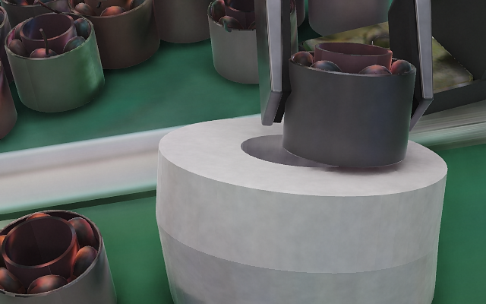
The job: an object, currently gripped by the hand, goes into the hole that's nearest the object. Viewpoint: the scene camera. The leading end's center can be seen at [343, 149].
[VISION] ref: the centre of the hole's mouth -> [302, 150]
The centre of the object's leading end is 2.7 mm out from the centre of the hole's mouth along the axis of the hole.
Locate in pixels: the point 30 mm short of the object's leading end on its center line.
[351, 68]
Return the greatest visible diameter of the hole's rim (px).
124 px
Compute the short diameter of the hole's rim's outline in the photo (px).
31 px
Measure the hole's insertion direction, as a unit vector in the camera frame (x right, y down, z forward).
[-0.06, 0.96, 0.26]
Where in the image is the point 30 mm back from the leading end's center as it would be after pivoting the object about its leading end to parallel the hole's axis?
[351, 67]
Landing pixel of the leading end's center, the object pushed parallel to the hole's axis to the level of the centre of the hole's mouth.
[342, 156]
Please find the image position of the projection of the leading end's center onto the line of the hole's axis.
[302, 142]
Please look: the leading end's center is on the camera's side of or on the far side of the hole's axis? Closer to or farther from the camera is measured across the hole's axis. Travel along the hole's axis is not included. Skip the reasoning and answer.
Camera's side
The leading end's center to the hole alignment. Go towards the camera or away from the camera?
Away
